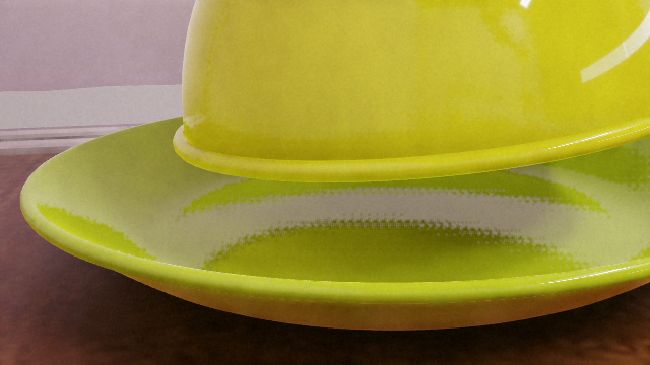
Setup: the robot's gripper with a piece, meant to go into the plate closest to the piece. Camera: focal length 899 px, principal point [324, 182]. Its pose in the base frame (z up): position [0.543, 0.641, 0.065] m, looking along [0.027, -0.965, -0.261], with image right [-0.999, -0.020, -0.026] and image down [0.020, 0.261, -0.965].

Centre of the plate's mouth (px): [388, 156]
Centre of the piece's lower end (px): [429, 114]
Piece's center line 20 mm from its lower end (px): [421, 26]
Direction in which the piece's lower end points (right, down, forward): [0.12, 0.96, 0.25]
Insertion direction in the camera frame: [0.03, 0.97, 0.26]
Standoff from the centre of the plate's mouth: 7.7 mm
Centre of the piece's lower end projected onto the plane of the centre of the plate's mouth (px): [428, 146]
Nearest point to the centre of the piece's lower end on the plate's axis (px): [388, 122]
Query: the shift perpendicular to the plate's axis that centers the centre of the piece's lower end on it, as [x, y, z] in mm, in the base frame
[9.6, 8.6, 0.0]
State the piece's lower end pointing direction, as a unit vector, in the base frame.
[-0.09, 0.01, -1.00]
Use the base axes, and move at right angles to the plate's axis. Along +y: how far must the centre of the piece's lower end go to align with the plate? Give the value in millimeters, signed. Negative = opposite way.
8.6
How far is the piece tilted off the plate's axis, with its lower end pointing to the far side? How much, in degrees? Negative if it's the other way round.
0
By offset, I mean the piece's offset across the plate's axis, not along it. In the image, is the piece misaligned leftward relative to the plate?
No
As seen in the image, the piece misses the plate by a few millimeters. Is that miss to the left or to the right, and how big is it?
To the right, 9.0 mm
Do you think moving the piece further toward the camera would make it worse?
No
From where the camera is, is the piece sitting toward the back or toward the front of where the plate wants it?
back
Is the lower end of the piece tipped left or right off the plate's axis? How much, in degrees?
Right, 5°
